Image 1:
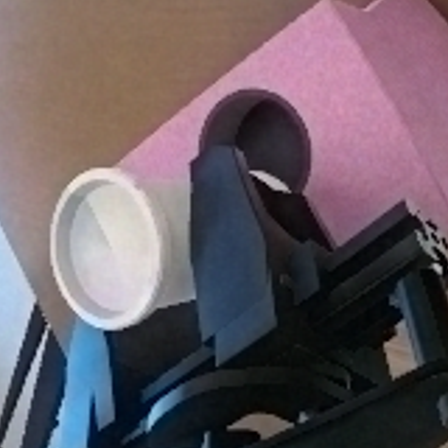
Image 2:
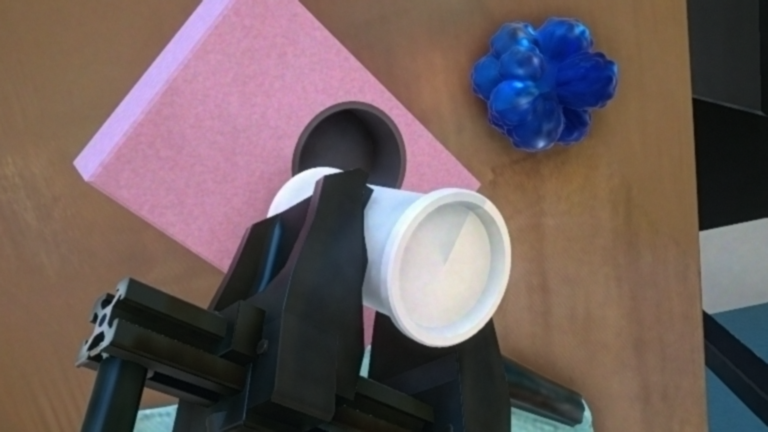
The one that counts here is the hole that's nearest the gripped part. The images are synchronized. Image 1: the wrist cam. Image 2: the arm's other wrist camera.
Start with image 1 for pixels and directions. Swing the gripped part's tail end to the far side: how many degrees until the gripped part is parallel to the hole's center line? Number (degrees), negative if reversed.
-1
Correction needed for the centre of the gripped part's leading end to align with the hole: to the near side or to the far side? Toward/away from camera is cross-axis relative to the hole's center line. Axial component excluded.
Far side
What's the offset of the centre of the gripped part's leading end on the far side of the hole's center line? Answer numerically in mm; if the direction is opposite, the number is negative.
-3
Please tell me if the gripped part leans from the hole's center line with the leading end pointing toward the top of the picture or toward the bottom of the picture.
Down
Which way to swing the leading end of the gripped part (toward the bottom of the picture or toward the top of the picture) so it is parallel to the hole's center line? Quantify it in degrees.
Up, 6°
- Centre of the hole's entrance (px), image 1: (252,153)
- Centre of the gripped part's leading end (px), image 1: (251,232)
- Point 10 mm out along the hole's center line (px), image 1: (231,156)
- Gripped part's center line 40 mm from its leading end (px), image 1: (136,245)
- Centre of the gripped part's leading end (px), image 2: (320,228)
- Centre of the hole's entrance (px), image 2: (351,166)
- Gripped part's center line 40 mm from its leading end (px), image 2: (422,259)
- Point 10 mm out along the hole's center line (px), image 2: (369,172)
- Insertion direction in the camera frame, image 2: [-0.49, -0.21, 0.84]
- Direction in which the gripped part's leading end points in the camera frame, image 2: [-0.57, -0.14, 0.81]
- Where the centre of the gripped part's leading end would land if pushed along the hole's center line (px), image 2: (299,216)
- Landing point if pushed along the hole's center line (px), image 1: (277,224)
